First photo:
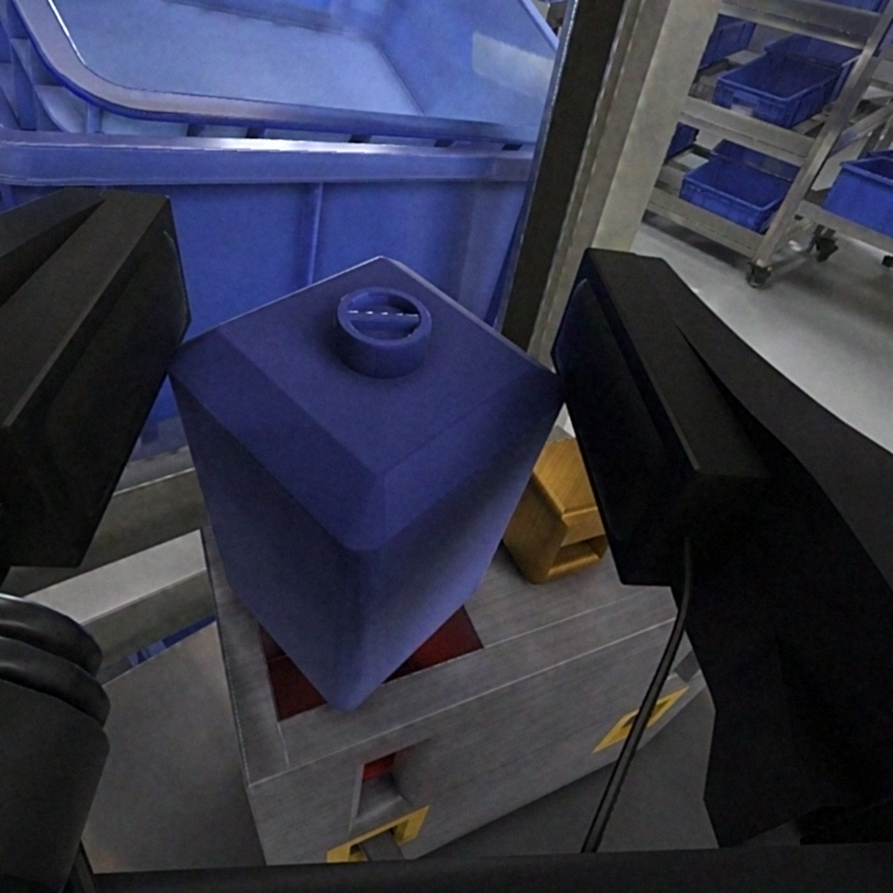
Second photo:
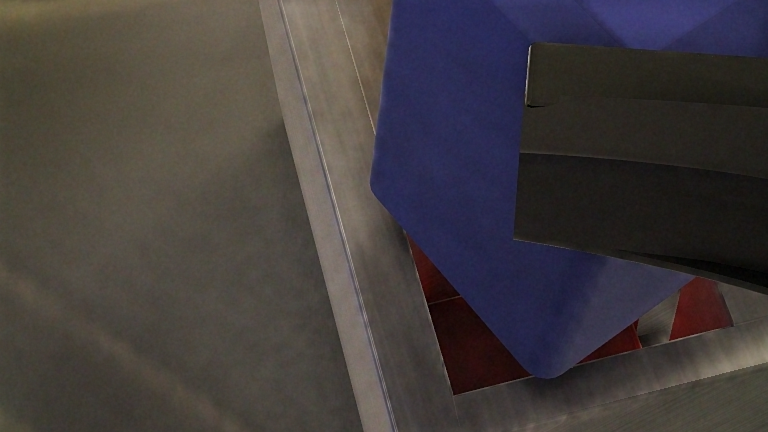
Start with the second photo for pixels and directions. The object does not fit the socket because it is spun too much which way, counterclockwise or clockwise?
counterclockwise
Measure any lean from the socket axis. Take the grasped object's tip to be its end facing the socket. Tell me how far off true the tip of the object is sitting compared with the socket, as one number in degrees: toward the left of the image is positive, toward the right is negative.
7°
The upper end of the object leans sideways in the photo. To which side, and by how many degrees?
Right, 7°
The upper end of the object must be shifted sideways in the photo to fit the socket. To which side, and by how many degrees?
Left, 7°
